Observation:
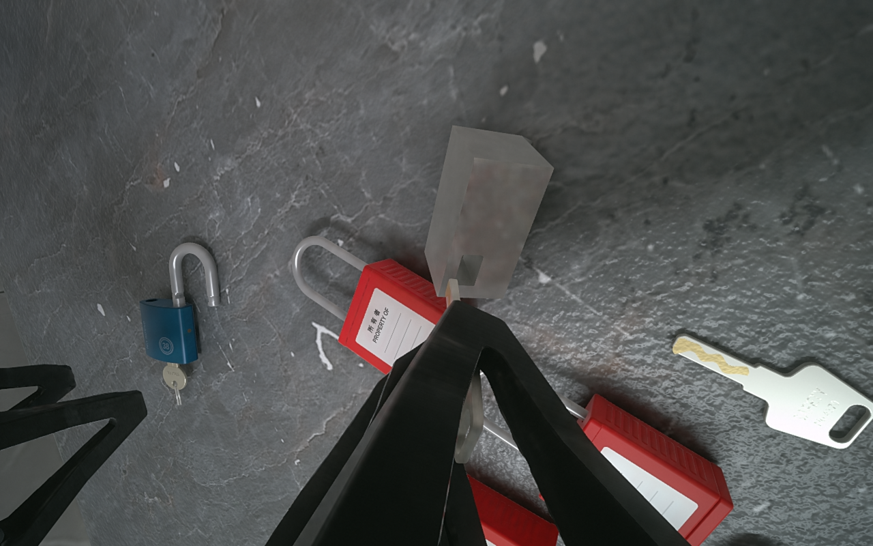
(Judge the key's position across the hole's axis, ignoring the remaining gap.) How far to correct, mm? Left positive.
-6.6 mm

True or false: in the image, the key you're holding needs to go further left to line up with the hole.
False

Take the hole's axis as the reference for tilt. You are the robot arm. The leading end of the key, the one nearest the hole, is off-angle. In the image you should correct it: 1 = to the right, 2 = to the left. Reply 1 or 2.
2

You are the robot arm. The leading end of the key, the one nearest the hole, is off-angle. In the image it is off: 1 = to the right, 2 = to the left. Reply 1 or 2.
1

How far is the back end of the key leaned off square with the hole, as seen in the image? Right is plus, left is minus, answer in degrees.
-8°

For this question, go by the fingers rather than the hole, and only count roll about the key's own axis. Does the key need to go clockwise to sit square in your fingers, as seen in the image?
Yes

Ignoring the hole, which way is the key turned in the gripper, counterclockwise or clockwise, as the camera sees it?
It's turned counterclockwise in the gripper.
